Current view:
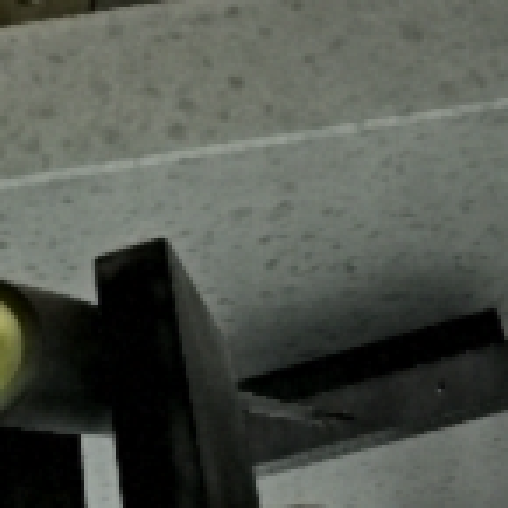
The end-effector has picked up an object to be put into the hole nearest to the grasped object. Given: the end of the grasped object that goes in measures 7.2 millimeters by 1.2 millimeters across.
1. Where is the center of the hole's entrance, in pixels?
(327, 418)
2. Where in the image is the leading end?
(339, 420)
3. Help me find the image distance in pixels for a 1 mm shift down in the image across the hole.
4.7
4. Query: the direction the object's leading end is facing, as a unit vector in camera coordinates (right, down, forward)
[0.30, 0.21, 0.93]
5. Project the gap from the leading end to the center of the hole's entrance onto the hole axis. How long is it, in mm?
Can't tell exactly when looking along the axis: roughly 0 to 11 mm. A side view would help.
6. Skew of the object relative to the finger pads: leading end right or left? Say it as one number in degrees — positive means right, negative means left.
-1
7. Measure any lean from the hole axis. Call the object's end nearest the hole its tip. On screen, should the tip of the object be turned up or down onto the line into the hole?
down
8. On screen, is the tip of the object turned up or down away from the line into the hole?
up
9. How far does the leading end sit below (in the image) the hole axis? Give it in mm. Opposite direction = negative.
+0.7
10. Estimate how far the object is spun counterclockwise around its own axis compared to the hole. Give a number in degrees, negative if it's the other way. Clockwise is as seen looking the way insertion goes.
-6
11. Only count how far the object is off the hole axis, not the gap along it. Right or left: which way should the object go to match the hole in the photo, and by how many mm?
Left, 2.7 mm
